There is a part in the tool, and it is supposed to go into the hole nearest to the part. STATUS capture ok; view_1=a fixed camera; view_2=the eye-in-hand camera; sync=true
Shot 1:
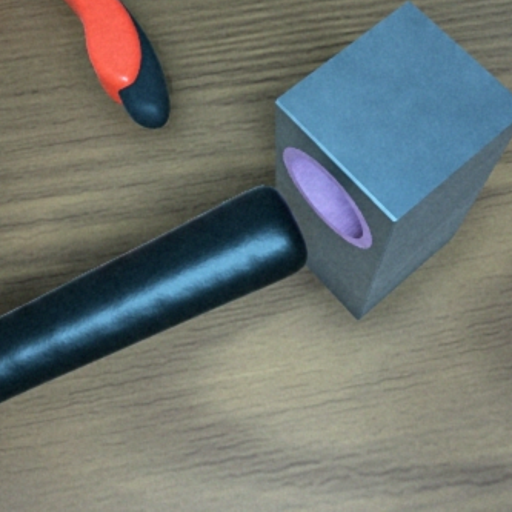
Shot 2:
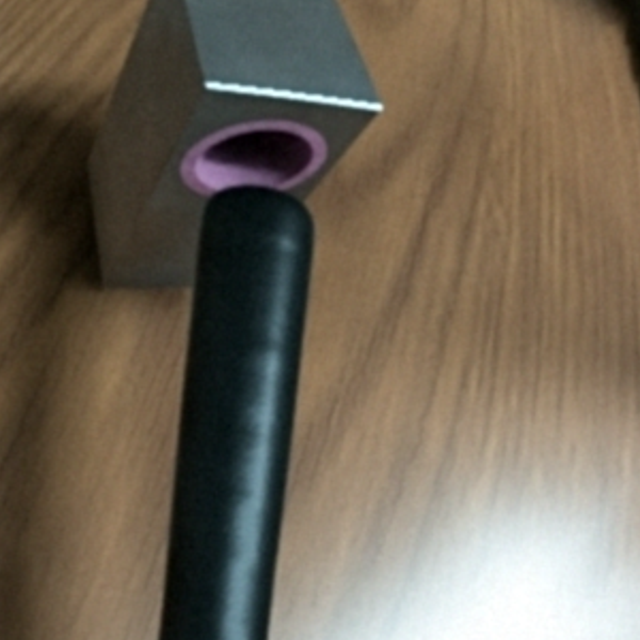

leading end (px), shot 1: (295, 220)
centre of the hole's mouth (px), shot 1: (326, 198)
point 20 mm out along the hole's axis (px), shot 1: (250, 259)
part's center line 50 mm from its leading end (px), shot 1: (64, 328)
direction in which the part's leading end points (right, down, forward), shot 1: [0.90, -0.42, 0.06]
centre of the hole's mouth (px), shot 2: (255, 162)
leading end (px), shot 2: (261, 201)
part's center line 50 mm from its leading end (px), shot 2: (226, 505)
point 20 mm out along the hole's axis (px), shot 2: (282, 263)
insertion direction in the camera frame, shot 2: [-0.22, -0.88, 0.43]
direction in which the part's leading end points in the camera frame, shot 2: [0.10, -0.89, 0.44]
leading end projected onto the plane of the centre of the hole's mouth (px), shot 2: (251, 164)
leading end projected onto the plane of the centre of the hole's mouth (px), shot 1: (324, 197)
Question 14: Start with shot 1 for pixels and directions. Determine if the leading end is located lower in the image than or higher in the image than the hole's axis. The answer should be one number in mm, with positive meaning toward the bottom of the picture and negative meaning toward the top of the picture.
0
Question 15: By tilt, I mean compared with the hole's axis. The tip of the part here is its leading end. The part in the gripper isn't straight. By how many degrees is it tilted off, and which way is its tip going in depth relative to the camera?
12°, tip toward the camera
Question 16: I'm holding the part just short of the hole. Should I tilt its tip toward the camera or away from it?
Away from the camera.
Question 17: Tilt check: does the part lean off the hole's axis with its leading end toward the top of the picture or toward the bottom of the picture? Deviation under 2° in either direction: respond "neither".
down
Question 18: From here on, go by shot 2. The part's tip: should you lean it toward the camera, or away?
toward
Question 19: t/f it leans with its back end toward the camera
true
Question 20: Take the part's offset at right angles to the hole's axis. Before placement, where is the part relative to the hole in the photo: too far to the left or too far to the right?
It's too far to the left.
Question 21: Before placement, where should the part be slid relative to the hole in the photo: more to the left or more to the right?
It should be slid more to the right.
